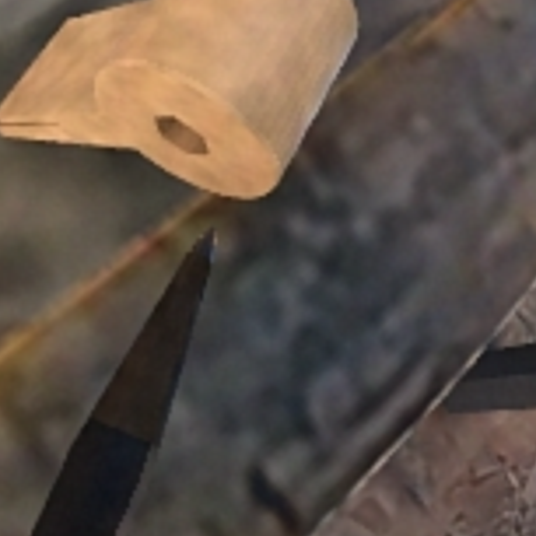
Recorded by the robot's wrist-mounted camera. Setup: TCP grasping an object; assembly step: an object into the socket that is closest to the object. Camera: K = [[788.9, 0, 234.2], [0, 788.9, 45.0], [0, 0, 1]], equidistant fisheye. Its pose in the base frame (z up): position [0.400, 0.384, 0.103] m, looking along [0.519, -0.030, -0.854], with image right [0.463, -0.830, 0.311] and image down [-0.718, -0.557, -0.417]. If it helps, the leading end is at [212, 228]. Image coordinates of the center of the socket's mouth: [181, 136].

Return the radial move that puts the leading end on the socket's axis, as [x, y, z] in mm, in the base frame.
[0.0, 6.8, -1.1]
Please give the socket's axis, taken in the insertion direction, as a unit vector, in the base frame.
[1.00, 0.00, 0.00]
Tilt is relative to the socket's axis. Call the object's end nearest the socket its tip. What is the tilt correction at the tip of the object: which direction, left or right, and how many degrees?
Right, 7°
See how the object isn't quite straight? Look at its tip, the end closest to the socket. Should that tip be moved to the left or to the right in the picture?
Right
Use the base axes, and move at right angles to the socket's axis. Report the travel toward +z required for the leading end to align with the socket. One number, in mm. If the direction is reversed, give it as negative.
-1
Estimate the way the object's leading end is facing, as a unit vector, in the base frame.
[0.99, 0.13, 0.04]
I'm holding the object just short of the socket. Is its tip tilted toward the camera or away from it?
Toward the camera.
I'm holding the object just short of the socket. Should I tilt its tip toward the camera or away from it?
Away from the camera.
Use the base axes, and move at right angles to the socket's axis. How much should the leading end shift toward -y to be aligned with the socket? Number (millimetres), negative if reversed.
-7
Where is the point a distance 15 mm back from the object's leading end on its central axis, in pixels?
[147, 379]
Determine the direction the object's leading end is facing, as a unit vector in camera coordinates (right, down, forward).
[0.36, -0.80, 0.48]
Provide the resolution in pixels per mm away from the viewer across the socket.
4.2
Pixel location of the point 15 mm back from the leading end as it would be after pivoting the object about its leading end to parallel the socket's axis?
[128, 369]
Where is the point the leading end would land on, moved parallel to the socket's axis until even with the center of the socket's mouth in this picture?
[245, 172]
